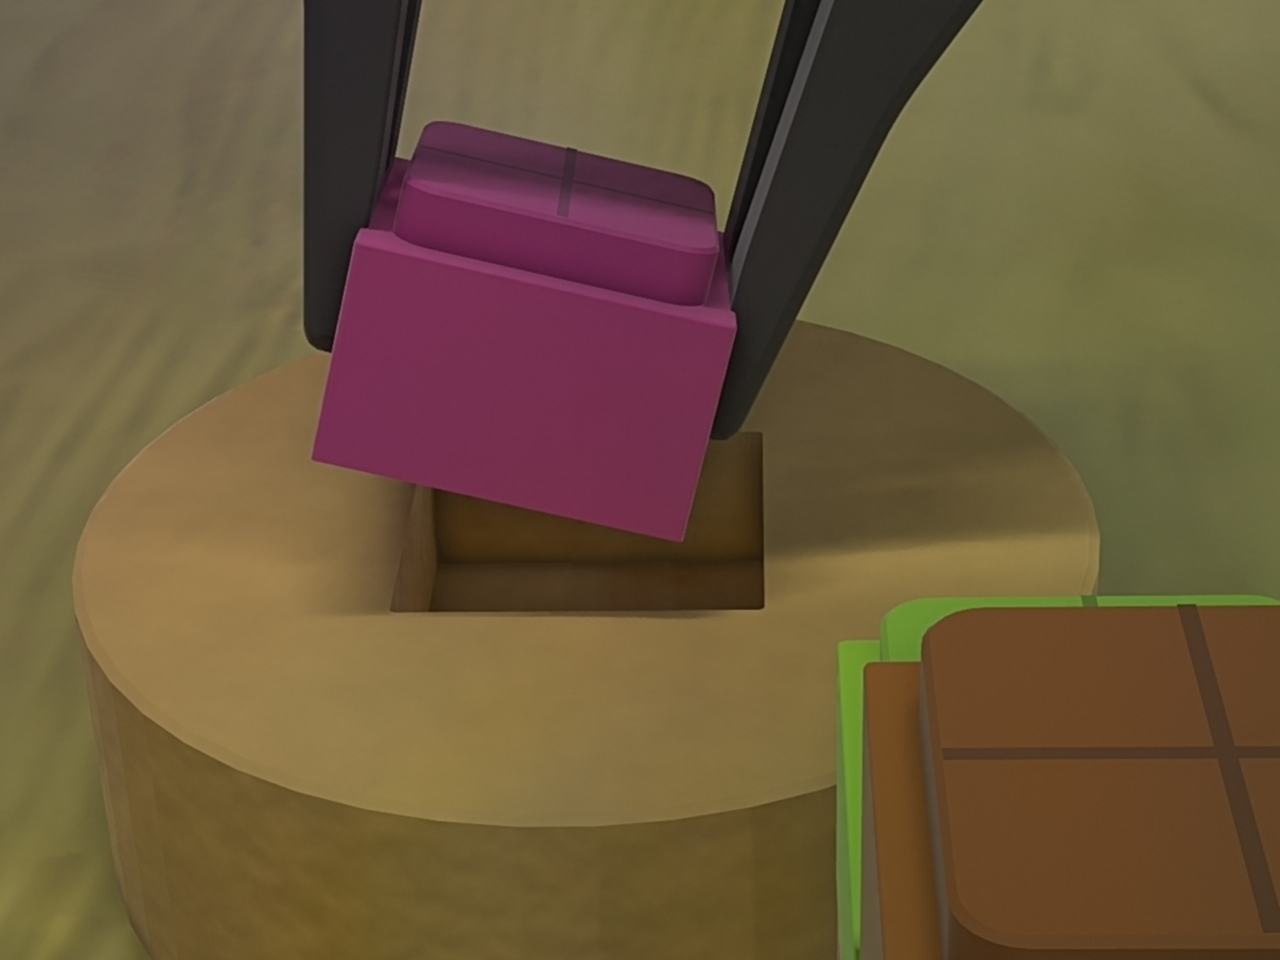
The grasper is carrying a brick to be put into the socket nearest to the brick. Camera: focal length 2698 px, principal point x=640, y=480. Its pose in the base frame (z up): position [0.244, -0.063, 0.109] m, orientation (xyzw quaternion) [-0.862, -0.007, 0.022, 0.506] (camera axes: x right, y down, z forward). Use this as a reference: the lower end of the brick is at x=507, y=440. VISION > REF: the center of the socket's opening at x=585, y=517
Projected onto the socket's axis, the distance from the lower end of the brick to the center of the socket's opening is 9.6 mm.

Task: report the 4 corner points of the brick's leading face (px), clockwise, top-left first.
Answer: x=351, y=350, x=680, y=424, x=682, y=542, x=309, y=460
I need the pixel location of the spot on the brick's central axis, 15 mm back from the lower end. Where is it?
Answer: x=543, y=282
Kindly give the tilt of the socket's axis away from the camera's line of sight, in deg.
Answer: 60.1
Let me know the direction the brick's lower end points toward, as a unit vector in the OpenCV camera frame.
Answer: [-0.23, 0.92, 0.32]
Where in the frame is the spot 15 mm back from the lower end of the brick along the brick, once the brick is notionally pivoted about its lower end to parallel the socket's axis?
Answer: x=497, y=287
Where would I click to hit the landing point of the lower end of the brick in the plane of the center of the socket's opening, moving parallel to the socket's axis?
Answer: x=513, y=534
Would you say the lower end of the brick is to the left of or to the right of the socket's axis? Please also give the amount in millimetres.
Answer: 7 mm left
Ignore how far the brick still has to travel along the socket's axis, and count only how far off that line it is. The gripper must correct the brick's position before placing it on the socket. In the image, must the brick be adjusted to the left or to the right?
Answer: To the right
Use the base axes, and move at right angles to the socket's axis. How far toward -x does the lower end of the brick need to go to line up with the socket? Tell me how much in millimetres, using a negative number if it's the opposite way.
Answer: -6
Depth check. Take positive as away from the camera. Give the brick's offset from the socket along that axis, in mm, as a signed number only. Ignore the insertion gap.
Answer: -2
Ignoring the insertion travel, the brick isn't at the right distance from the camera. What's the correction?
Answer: Move it farther from the camera.
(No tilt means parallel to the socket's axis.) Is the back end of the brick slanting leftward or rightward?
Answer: It slants rightward.
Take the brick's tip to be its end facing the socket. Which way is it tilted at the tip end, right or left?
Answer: left
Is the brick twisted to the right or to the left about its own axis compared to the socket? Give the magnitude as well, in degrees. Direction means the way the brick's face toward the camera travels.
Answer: 0.5 degrees right
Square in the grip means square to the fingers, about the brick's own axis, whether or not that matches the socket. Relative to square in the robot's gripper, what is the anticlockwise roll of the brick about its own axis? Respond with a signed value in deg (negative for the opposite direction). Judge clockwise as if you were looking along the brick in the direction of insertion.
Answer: -0.3
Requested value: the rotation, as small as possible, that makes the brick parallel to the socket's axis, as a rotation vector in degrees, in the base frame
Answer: [10, -15, 0]
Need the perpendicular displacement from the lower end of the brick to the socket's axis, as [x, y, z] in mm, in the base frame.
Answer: [6.5, 3.1, 0.0]
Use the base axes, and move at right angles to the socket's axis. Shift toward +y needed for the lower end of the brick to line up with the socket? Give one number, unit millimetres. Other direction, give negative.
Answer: 3
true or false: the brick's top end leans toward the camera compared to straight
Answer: false
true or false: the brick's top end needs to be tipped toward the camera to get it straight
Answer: true
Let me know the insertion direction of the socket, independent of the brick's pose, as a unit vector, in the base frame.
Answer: [0.00, 0.00, -1.00]
